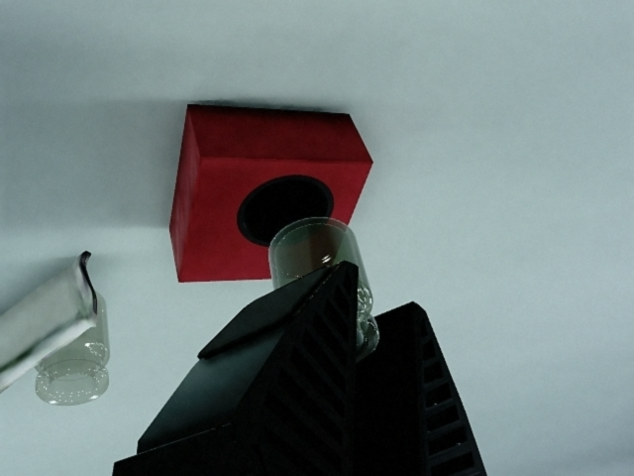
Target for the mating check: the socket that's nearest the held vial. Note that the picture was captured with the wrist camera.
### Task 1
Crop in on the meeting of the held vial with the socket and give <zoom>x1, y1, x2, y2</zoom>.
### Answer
<zoom>200, 130, 420, 350</zoom>
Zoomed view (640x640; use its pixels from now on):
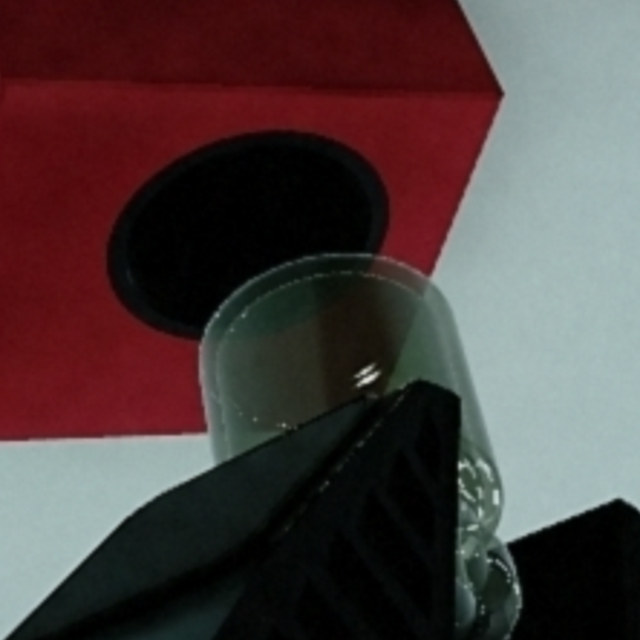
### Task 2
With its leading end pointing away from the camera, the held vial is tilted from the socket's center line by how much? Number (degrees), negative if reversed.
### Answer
+4
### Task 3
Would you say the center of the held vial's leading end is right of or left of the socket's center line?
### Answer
Right
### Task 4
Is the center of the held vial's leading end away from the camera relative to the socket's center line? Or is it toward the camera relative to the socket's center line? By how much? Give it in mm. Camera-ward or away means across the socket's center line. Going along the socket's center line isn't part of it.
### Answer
Toward, 2.5 mm
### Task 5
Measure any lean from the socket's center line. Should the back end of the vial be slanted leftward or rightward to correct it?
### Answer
It should be slanted rightward.
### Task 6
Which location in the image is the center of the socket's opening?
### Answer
(250, 241)
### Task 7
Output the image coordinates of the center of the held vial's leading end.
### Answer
(327, 344)
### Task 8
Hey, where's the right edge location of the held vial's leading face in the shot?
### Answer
(453, 309)
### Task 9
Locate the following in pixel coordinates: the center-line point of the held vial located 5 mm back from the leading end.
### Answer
(336, 388)
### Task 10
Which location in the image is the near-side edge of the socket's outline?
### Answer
(219, 155)
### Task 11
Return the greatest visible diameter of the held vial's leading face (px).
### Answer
260 px
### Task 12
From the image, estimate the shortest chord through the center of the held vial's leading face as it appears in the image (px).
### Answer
177 px
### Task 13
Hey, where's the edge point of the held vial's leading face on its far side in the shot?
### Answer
(353, 425)
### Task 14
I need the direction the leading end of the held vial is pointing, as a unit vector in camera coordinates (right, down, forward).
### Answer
[-0.16, -0.70, 0.69]
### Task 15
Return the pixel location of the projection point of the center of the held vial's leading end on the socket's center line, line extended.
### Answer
(296, 375)
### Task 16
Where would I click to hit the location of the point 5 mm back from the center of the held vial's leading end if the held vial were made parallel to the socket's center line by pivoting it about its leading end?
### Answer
(343, 389)
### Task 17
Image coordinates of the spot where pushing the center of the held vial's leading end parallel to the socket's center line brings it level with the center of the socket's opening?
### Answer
(278, 210)
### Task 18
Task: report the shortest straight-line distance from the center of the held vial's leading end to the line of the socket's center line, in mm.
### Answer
4.1 mm
